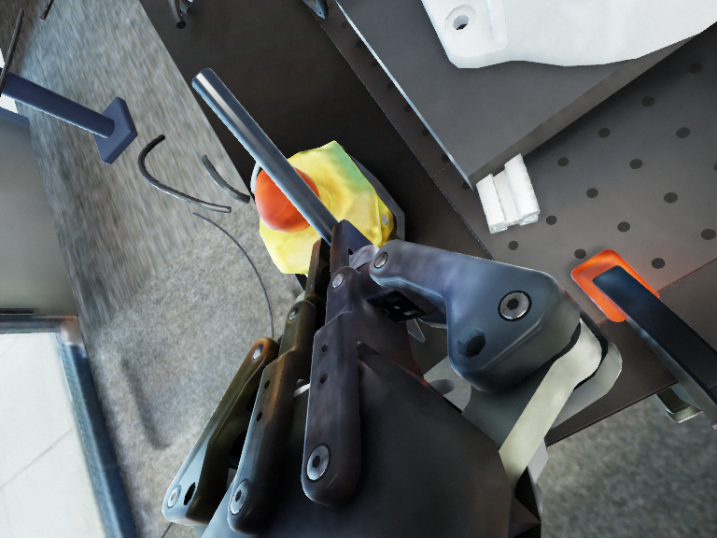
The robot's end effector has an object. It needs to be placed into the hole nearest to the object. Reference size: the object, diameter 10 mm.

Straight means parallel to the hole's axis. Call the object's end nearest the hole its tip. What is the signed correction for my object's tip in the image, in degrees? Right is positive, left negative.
-23°

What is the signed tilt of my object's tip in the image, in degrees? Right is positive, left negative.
23°

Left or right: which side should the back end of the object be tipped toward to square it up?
Right

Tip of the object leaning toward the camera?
No

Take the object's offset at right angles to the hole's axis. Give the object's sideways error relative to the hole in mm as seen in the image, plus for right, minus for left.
-0.7 mm

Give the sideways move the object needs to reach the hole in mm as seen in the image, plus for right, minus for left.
+0.7 mm

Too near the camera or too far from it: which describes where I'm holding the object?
Too far from it.

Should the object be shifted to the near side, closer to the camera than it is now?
Yes
